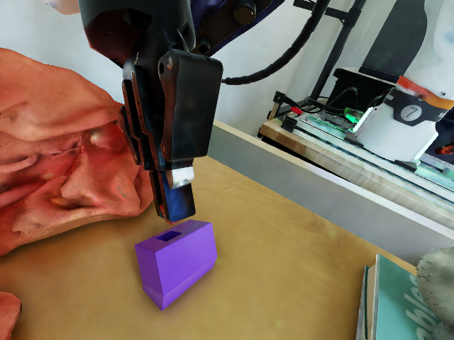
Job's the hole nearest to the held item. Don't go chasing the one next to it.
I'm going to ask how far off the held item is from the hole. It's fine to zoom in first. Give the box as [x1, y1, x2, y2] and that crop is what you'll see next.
[130, 190, 230, 290]
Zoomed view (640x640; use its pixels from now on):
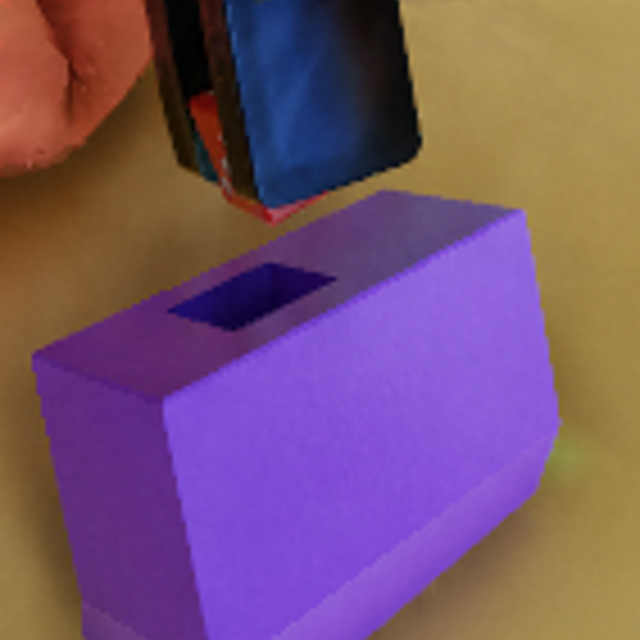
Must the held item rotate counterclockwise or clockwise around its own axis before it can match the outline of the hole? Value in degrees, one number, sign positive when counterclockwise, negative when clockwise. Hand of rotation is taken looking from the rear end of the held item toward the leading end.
13
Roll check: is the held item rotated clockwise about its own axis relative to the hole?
yes
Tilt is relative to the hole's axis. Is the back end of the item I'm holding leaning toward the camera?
Yes.
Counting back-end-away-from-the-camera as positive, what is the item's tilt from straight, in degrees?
-5 degrees
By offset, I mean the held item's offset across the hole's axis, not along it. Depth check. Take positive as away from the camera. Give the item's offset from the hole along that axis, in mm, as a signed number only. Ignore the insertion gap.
-5
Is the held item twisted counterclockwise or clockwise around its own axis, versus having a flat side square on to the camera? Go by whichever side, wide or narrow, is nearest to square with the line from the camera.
counterclockwise
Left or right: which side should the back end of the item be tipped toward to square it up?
Right
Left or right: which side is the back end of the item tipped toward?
Left
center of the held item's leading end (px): [301, 185]
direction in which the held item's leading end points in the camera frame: [0.30, 0.93, 0.22]
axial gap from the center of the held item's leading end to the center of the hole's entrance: 14 mm
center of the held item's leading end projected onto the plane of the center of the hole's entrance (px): [321, 290]
